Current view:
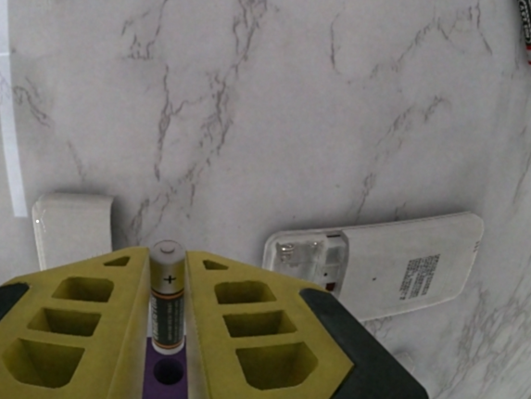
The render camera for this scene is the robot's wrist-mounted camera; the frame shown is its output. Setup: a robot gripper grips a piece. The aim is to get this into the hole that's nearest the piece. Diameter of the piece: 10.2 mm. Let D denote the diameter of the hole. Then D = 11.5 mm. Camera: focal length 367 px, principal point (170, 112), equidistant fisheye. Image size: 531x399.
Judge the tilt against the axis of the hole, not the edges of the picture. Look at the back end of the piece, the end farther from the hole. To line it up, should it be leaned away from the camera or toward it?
Toward it

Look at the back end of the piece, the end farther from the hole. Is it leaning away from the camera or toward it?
Away

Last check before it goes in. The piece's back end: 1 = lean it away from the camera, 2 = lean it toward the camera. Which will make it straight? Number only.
2

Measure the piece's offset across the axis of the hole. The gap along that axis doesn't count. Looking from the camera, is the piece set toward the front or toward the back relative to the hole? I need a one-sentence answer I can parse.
It is set toward the back.

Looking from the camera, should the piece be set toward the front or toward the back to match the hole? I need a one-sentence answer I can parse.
It should be set toward the front.
